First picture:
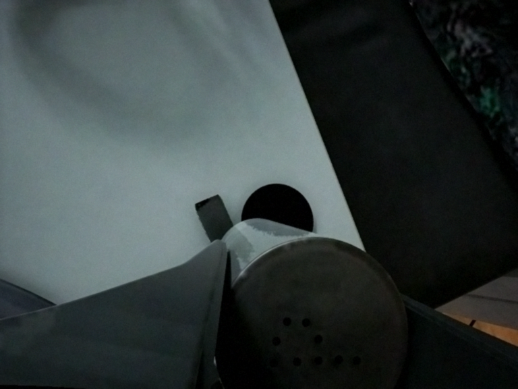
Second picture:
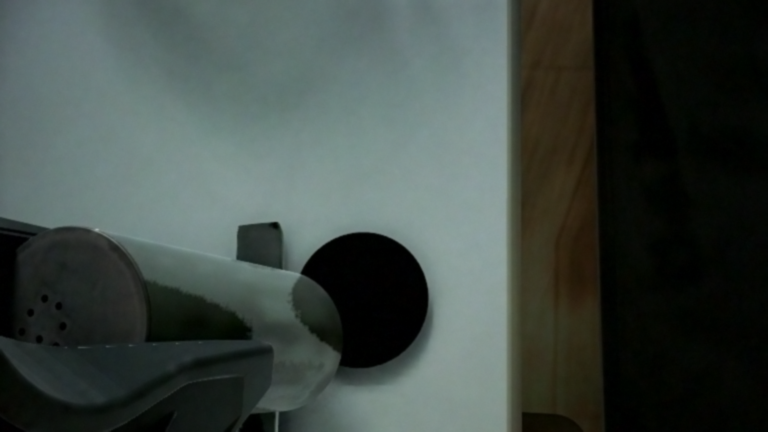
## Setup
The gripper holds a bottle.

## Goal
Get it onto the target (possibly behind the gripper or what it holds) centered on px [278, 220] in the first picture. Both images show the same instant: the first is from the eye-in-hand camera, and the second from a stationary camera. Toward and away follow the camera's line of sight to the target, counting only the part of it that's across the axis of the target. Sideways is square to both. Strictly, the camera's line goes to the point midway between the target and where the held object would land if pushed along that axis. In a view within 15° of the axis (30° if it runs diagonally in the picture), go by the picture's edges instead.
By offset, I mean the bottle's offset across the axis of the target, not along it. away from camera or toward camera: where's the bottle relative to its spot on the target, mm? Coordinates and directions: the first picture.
toward camera, 13.9 mm
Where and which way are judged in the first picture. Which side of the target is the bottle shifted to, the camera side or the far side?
The camera side, 13.9 mm.
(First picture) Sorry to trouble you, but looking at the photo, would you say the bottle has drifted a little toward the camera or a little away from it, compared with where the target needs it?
toward
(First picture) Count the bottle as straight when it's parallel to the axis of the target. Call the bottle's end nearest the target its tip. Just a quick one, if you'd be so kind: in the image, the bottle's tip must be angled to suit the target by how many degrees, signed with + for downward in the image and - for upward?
+7°
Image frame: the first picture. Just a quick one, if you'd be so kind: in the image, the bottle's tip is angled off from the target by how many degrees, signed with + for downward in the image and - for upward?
-7°
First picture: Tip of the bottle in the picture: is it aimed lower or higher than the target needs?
higher
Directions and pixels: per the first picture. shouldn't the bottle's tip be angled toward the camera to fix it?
yes
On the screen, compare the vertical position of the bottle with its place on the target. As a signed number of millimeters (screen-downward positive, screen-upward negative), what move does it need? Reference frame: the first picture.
-14.5 mm
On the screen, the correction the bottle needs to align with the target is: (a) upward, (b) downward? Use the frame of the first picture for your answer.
(a) upward
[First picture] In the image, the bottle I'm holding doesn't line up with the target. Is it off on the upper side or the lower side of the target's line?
lower
